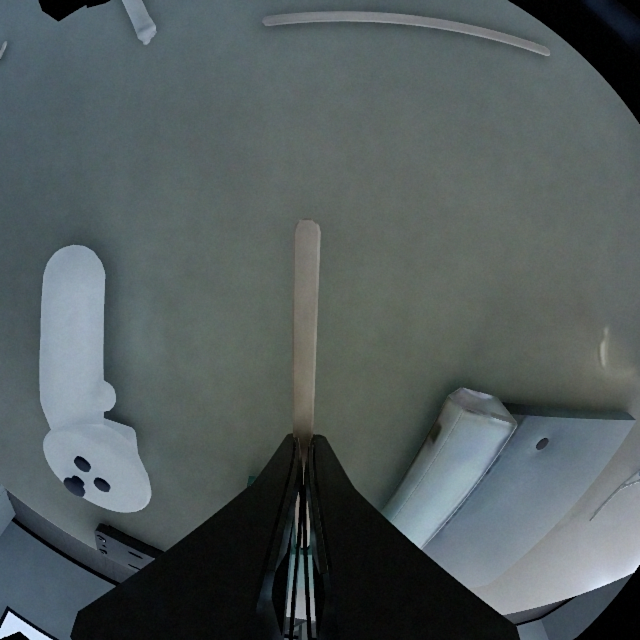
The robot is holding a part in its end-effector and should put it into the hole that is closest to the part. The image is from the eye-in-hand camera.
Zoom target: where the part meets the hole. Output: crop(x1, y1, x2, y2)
crop(240, 490, 340, 590)
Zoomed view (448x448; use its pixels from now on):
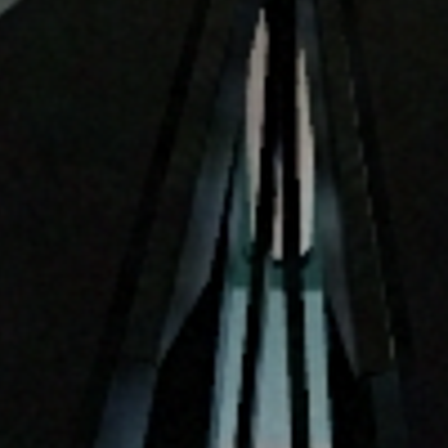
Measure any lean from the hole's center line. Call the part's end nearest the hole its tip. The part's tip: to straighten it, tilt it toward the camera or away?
Toward, by 4°.
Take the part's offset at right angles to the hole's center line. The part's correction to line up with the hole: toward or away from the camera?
Away
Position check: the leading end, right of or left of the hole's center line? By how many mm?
0.3 mm right
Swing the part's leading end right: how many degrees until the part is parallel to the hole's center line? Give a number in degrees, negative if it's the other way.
0
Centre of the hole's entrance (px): [278, 253]
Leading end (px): [281, 254]
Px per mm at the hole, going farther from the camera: 7.2
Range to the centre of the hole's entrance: 17.4 cm
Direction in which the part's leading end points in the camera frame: [-0.04, 0.91, 0.41]
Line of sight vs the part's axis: 25°
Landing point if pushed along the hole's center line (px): [280, 291]
